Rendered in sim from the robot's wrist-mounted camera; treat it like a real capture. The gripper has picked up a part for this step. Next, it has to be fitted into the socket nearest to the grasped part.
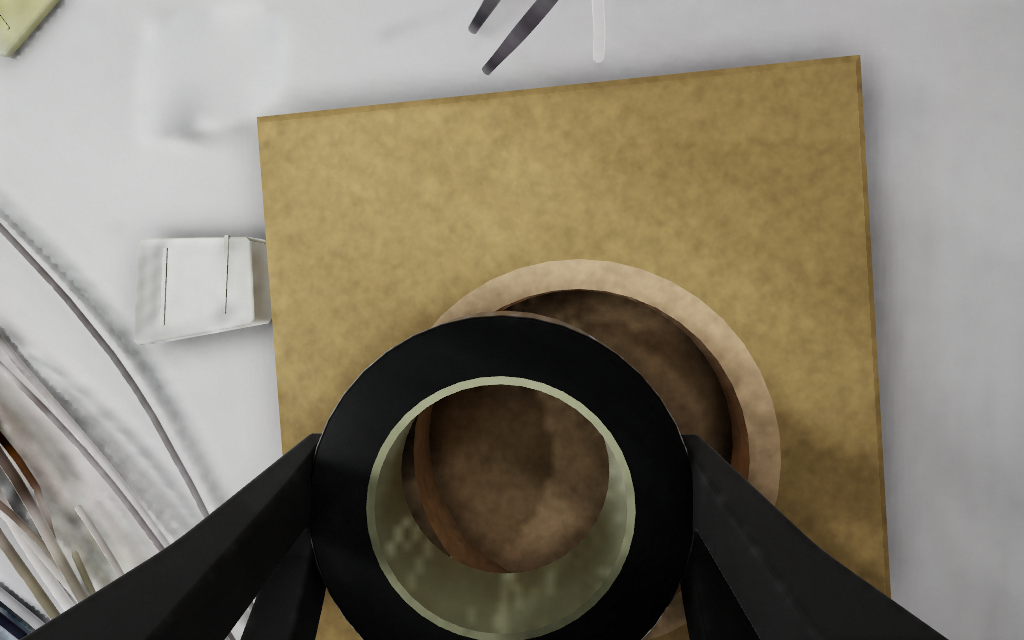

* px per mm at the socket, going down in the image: 5.5
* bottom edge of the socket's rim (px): (576, 621)
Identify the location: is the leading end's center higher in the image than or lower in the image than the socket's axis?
lower
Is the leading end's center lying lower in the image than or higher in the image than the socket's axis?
lower
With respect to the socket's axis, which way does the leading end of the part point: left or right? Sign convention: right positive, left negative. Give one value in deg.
-5
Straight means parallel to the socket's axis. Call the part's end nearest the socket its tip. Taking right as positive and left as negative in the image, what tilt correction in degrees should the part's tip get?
5°
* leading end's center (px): (505, 470)
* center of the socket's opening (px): (577, 456)
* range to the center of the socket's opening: 12.0 cm
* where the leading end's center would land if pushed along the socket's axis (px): (506, 467)
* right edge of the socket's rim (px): (749, 460)
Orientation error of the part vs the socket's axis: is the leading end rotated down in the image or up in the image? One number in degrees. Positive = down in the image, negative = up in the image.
-1
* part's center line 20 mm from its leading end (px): (500, 508)
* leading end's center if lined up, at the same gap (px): (577, 459)
